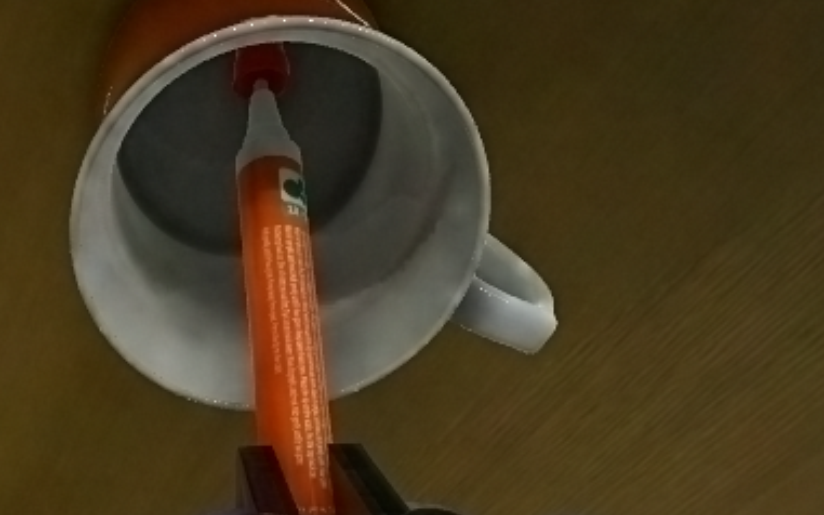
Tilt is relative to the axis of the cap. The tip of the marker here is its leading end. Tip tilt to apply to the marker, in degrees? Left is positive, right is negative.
-2°
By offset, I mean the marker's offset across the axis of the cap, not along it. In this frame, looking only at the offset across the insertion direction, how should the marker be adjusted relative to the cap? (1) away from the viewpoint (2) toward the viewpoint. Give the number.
1
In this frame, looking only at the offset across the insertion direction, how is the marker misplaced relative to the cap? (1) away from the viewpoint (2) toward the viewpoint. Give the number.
2
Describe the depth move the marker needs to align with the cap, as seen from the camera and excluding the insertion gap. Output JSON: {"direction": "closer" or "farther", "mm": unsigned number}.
{"direction": "farther", "mm": 2.3}
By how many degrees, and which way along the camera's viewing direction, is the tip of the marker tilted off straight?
10° away from the camera
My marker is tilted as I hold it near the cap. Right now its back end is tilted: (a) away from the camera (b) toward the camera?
b
